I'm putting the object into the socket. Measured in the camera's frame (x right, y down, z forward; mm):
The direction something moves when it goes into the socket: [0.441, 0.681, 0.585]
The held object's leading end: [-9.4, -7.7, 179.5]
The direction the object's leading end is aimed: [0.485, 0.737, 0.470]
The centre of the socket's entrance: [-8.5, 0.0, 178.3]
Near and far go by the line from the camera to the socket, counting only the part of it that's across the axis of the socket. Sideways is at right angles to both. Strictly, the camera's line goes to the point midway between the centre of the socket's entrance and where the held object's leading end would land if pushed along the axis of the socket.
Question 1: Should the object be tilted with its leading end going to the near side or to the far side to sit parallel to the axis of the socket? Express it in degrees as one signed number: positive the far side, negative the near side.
7.7
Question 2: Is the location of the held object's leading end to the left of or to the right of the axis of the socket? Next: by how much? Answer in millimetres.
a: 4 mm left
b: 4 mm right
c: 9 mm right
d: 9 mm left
b
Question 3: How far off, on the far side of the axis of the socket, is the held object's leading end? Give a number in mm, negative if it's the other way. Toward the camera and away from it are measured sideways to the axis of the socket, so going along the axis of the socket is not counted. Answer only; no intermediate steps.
5
